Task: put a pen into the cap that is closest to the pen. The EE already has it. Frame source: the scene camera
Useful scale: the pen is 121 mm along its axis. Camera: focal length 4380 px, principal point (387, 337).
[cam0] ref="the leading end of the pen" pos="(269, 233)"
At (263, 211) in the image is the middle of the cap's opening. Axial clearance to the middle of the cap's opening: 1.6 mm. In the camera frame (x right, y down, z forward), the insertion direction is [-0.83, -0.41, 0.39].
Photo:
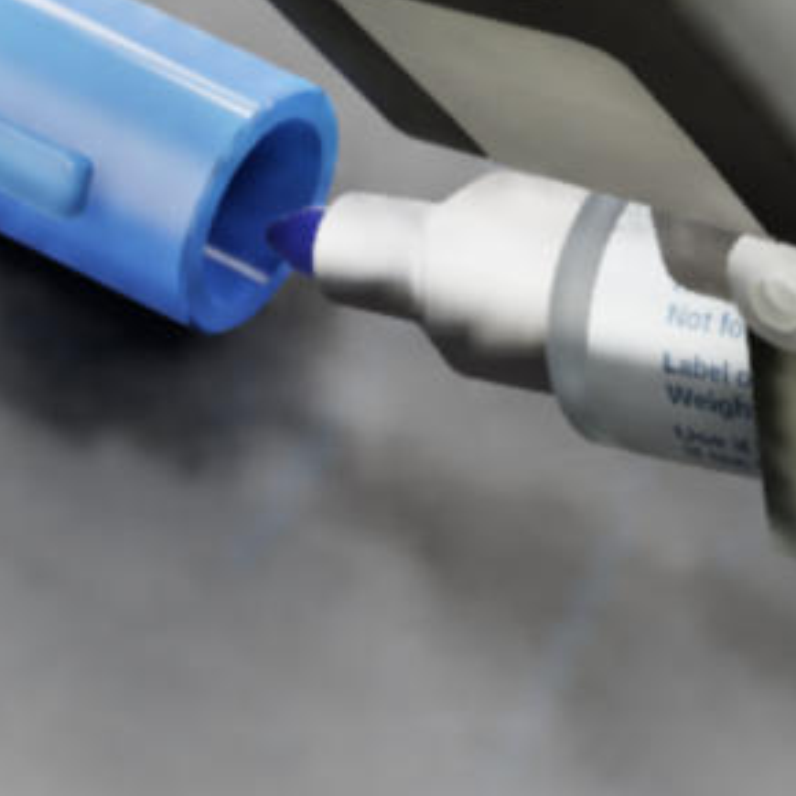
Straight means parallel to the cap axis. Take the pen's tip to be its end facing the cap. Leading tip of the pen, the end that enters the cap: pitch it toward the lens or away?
Toward the lens
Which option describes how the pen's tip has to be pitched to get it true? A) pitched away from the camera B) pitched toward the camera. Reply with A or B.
B
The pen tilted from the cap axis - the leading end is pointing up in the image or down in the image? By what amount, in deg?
down, 12.4°
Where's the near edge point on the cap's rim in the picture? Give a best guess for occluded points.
(223, 191)
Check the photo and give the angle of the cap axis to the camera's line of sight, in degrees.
65.0°
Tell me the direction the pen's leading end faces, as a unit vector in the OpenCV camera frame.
[-0.81, -0.16, 0.57]
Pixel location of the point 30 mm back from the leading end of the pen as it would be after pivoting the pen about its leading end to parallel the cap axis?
(667, 428)
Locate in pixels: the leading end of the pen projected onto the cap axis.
(284, 221)
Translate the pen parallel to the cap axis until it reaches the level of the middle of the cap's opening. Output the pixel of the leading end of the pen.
(248, 223)
